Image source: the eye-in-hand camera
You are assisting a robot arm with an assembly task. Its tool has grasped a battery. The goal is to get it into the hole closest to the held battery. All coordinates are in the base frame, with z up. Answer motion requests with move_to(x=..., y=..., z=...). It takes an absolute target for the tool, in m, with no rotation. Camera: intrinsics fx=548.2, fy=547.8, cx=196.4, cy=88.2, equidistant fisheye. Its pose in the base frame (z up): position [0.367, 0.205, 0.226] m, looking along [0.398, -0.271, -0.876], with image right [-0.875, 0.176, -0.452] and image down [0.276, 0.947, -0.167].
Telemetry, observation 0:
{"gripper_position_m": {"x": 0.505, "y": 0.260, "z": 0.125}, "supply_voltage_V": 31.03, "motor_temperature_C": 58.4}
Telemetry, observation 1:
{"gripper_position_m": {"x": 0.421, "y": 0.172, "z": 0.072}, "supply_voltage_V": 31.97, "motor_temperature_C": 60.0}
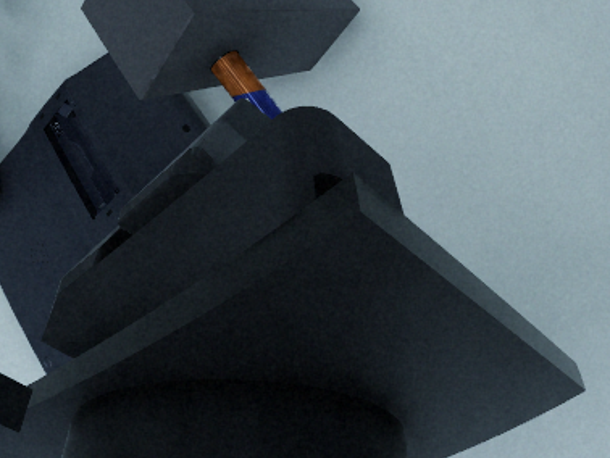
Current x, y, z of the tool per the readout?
{"x": 0.421, "y": 0.172, "z": 0.072}

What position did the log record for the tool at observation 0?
{"x": 0.505, "y": 0.260, "z": 0.125}

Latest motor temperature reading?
60.0 C
